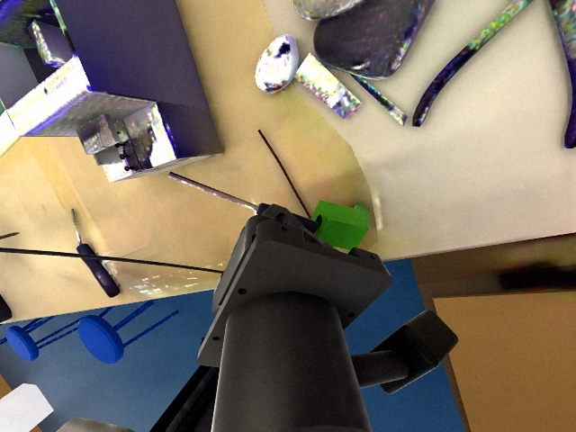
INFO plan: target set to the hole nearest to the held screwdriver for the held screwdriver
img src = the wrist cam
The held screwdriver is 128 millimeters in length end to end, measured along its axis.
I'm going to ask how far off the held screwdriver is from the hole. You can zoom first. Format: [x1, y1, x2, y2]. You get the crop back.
[260, 170, 360, 270]
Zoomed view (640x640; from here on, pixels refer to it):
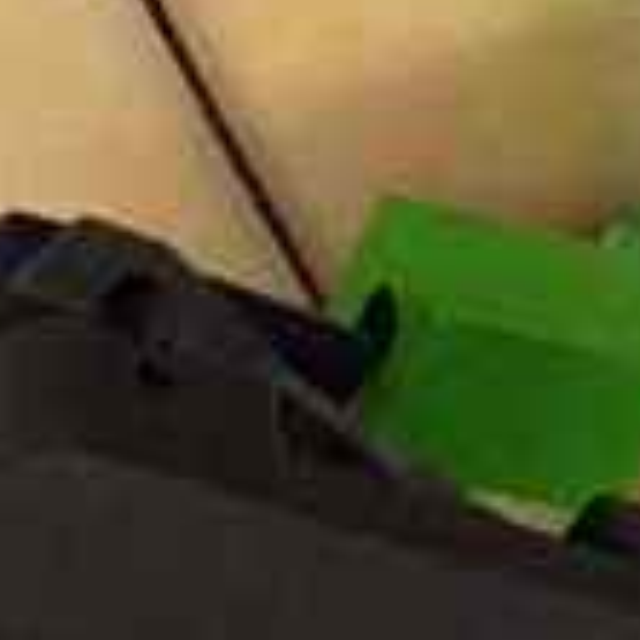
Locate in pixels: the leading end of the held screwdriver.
[356, 374]
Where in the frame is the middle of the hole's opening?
[374, 334]
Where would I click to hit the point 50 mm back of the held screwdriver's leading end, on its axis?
[28, 257]
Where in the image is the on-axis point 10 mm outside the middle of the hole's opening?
[310, 319]
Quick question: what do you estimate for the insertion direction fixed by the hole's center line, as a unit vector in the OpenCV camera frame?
[0.94, 0.21, 0.26]
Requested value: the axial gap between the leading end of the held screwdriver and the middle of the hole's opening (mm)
1.6 mm
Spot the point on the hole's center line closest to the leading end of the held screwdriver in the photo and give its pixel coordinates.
[364, 331]
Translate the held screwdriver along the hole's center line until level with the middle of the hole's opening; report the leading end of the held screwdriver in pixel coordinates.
[366, 377]
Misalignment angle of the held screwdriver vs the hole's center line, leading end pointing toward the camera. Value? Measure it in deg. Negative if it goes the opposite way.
-1
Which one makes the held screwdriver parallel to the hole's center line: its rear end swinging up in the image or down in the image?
Down
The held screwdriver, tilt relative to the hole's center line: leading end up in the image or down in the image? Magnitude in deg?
Down, 7°
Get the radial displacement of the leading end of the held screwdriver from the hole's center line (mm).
6.2 mm
